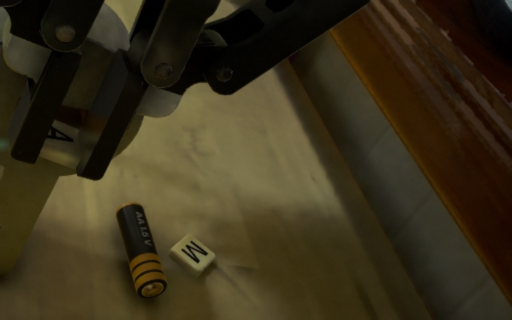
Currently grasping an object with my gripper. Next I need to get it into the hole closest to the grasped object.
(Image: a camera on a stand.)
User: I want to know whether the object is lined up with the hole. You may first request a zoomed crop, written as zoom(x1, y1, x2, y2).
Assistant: zoom(0, 80, 140, 220)
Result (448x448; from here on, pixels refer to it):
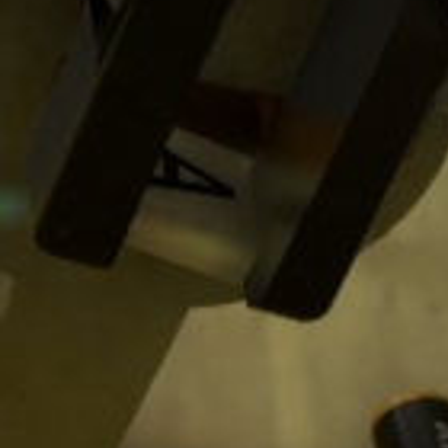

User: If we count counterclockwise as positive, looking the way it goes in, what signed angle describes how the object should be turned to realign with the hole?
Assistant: 11.1°

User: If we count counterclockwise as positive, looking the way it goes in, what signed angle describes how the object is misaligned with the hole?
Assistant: -11.1°

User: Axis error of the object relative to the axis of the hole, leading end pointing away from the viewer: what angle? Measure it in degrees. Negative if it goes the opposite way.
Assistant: 6.1

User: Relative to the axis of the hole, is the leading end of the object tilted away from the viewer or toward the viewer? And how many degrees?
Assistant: away, 6.1°

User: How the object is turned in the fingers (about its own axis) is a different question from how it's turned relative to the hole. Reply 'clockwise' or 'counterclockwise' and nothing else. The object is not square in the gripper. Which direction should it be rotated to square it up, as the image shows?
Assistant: counterclockwise

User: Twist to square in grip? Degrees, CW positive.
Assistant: -6.0°

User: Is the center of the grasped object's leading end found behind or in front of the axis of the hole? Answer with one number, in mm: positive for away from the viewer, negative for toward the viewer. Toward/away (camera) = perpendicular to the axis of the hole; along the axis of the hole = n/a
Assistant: 3
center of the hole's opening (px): (176, 101)
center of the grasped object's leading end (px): (173, 142)
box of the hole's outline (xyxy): [71, 58, 278, 141]
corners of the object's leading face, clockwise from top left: (97, 89), (265, 159), (244, 191), (76, 124)
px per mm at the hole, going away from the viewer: 7.6
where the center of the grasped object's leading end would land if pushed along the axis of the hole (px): (171, 124)
